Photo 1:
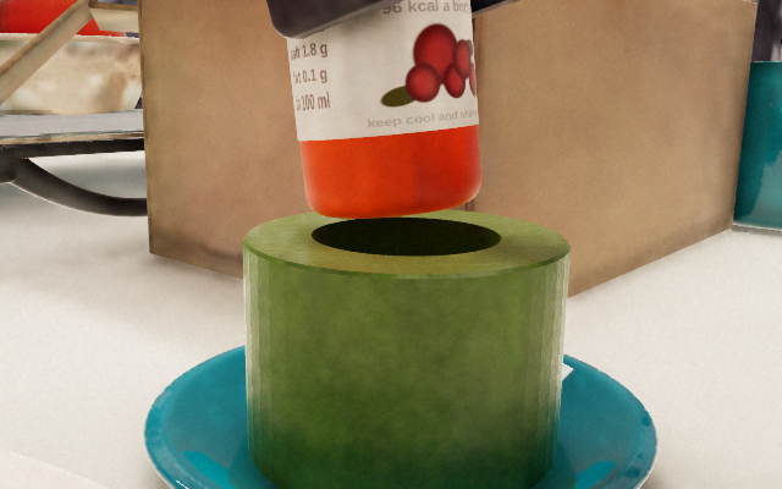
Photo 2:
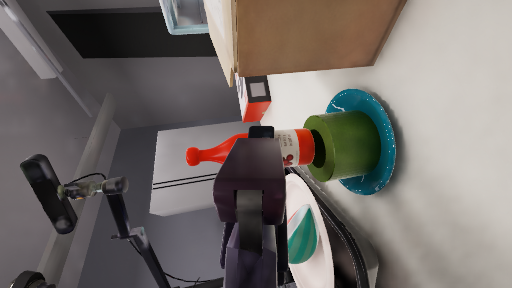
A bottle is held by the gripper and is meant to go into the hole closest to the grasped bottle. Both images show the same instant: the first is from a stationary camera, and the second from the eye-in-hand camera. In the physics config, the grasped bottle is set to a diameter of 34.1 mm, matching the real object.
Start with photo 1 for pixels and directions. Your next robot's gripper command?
Swing the bottle's rear end 6.0° to the right and 2.1° nearer to the camera, pivoting on its leading end. Move the bottle 2 mm to the right and 3 mm nearer to the camera. Then push it straight in.
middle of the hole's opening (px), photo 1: (406, 234)
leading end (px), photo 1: (394, 207)
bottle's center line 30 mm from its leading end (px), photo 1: (380, 47)
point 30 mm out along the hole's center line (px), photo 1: (409, 72)
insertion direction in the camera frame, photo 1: [-0.02, 0.98, 0.22]
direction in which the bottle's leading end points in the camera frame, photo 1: [0.09, 0.98, 0.18]
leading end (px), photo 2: (309, 146)
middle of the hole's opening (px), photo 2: (315, 148)
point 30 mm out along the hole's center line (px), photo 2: (284, 153)
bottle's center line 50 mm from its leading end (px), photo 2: (255, 150)
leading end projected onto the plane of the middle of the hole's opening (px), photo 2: (314, 145)
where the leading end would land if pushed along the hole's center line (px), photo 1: (394, 231)
